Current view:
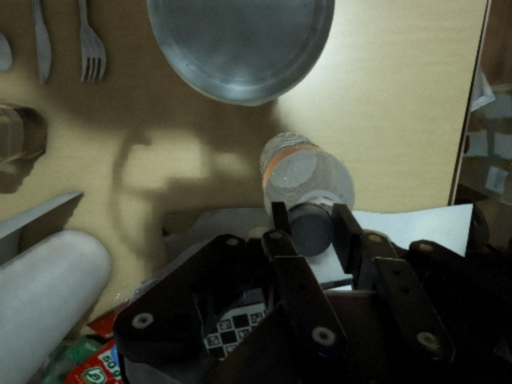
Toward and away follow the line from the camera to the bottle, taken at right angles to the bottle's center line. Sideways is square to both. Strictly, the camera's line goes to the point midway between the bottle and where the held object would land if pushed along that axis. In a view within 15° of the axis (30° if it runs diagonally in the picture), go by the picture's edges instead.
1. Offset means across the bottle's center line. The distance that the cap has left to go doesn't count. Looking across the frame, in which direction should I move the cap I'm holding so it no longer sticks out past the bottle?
To the right.
